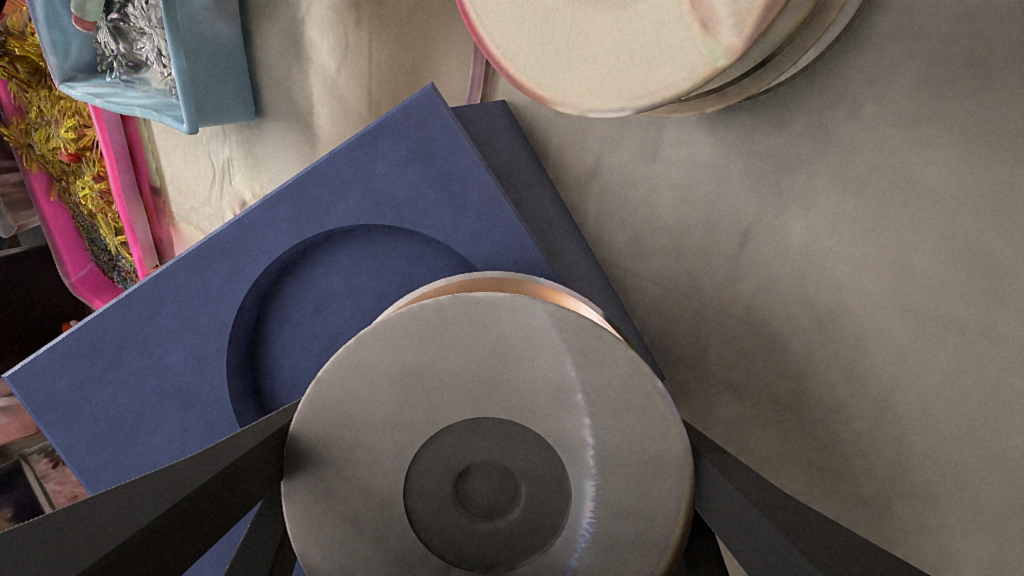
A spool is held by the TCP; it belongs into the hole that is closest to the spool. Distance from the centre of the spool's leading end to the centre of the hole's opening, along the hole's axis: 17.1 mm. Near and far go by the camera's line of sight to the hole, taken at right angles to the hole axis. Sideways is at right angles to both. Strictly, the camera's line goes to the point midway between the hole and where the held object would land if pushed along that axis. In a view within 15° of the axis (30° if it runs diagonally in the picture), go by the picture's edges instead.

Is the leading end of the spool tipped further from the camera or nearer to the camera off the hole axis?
nearer

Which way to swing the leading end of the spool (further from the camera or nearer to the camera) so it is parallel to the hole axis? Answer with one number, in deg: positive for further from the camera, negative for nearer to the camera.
5
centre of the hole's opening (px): (373, 371)
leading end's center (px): (494, 431)
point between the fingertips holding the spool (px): (493, 429)
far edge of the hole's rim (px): (307, 497)
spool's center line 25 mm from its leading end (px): (487, 492)
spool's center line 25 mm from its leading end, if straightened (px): (489, 480)
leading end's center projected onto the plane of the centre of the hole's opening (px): (497, 408)
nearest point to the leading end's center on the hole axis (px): (353, 389)
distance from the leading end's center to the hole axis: 31.2 mm
